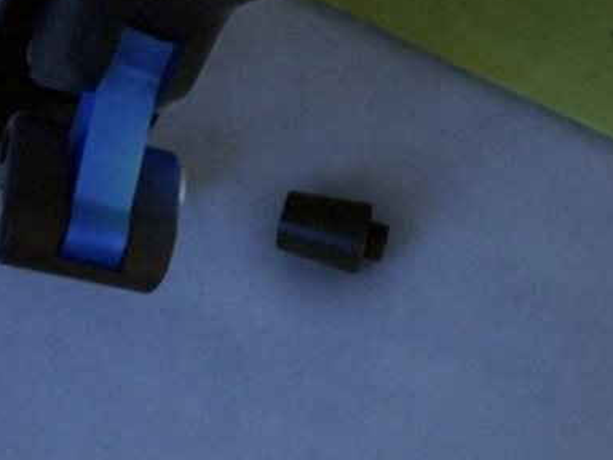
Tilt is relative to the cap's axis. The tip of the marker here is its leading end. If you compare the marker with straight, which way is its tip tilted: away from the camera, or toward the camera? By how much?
Away from the camera, 16 degrees
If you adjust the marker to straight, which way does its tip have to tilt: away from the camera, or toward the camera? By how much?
Toward the camera, 16 degrees
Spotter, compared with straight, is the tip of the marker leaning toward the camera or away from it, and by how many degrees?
Away from the camera, 16°
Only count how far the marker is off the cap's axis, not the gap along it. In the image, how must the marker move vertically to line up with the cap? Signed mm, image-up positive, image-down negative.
-3 mm
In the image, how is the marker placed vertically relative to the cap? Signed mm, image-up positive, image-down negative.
+3 mm
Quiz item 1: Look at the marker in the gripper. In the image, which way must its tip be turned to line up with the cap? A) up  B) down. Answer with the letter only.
B
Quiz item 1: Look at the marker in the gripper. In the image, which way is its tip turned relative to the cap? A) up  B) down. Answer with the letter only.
A
